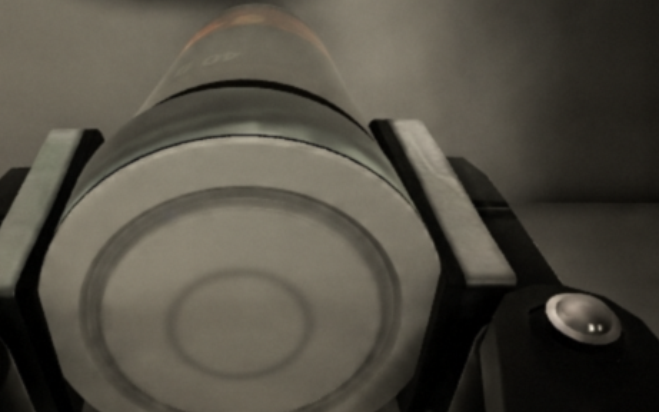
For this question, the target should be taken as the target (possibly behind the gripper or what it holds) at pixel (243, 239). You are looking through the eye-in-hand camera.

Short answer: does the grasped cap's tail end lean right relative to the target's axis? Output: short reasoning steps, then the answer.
Leading end at (236, 257)
10 mm back along its center line: (238, 311)
If it were straight, that would be at (232, 303)
The difference has a component of 7.2 px right
At about 9.58 px/mm, that's 7.2 / 9.58 = 0.8 mm
Its tail end leans asin(0.8 / 10) = 5° that way, so its leading end points left
Final answer: Yes
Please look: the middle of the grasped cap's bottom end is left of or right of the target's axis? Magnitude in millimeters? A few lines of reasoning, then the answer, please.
Leading end at (236, 257), target at (243, 239)
Gap along the axis ≈ 6.7 mm
Pushed straight on, it lands at (238, 232)
Its miss has a component of 5.5 px left
Scale that way ≈ 7.72 px/mm
Offset = 5.5 / 7.72 = 0.7 mm
Final answer: Left, 0.7 mm
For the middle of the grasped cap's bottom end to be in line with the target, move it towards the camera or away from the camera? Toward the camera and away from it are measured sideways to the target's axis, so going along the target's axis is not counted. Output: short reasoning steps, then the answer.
Leading end at (236, 257), target at (243, 239)
Gap along the axis ≈ 6.7 mm
Pushed straight on, it lands at (238, 232)
Its miss has a component of 6.9 px towards the camera
Scale that way ≈ 6.91 px/mm
Offset = 6.9 / 6.91 = 1.0 mm
Final answer: Away
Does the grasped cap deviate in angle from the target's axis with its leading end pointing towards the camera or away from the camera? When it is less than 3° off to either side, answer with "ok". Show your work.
Leading end at (236, 257)
10 mm back along its center line: (238, 311)
If it were straight, that would be at (232, 303)
The difference has a component of 7.3 px away from the camera
At about 7.94 px/mm, that's 7.3 / 7.94 = 0.9 mm
Its tail end leans asin(0.9 / 10) = 5° that way, so its leading end points towards the camera
Final answer: Towards
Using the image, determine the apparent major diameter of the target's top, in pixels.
312 px
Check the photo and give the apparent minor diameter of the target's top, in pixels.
281 px
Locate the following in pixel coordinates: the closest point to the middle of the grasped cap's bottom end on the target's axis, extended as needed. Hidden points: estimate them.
(241, 265)
